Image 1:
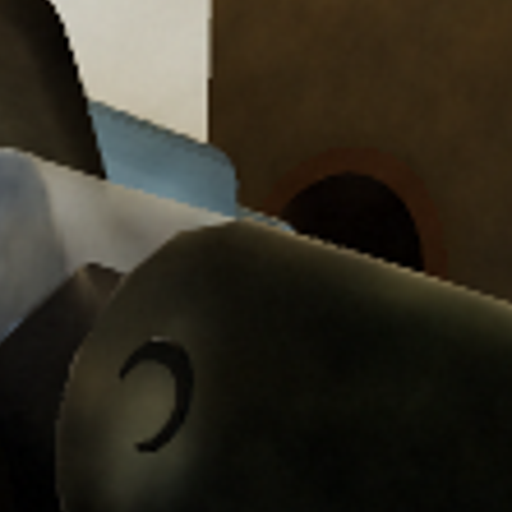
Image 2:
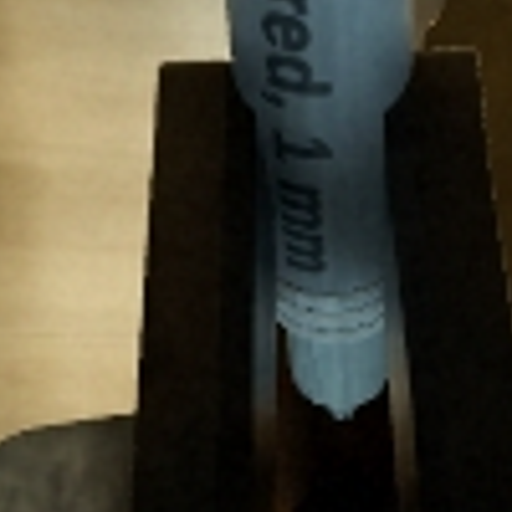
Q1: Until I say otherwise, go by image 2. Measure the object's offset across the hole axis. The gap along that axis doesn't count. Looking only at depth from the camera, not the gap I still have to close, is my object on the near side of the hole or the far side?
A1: It's on the far side.

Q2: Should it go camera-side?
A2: Yes.

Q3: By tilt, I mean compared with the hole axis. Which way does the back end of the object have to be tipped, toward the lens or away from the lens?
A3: Toward the lens
